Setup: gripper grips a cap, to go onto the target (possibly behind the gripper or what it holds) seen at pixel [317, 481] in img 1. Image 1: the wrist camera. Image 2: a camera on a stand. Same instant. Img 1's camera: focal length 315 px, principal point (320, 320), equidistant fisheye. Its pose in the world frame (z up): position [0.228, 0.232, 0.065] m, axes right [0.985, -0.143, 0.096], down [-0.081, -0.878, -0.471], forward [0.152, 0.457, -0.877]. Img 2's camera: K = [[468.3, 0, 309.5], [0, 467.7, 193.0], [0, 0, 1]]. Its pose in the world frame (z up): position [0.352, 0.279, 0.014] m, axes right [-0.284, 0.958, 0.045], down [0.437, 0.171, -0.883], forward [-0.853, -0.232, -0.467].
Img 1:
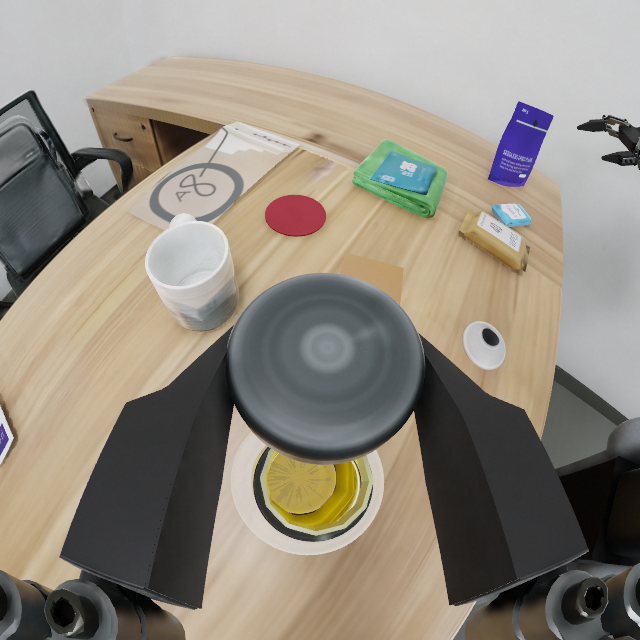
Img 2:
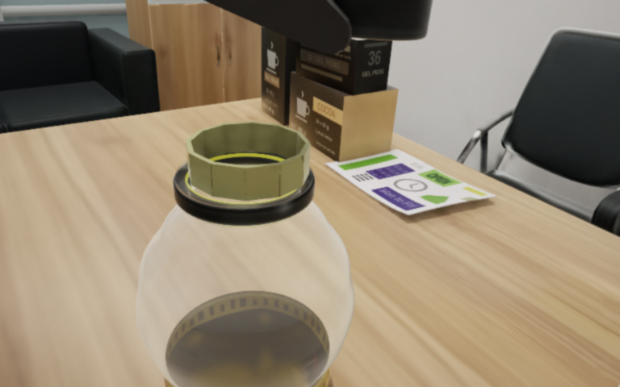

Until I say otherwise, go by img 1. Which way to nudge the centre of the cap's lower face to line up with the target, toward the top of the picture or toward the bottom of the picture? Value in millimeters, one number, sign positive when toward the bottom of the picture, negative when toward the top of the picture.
+24.4
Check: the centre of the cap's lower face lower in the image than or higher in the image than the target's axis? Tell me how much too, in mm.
24.4 mm higher
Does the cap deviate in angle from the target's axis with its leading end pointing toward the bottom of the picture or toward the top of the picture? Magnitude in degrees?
2° down
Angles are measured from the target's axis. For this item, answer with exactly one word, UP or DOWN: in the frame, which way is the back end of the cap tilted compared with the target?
UP
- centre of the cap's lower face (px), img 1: (324, 373)
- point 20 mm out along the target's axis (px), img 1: (325, 482)
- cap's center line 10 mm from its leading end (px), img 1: (326, 355)
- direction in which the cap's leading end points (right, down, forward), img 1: [-0.04, 0.51, 0.86]
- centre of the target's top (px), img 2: (248, 142)
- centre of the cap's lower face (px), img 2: (338, 25)
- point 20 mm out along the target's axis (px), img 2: (247, 71)
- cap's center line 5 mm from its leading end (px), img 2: (341, 3)
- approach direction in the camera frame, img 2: [-0.04, 0.88, 0.47]
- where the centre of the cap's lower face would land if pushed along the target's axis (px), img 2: (329, 157)
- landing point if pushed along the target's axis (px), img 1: (312, 406)
